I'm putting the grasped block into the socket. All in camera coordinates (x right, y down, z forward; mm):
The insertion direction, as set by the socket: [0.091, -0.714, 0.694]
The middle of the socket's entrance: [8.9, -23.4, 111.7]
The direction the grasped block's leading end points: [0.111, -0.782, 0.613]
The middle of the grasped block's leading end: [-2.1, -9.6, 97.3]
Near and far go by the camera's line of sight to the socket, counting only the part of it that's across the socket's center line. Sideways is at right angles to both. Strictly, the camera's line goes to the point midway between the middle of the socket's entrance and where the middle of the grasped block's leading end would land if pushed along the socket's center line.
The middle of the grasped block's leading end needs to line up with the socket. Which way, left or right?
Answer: right
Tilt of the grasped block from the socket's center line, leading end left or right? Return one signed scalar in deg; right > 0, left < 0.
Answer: 0.7
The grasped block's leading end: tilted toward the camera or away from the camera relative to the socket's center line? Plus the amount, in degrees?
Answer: 6.1 deg toward
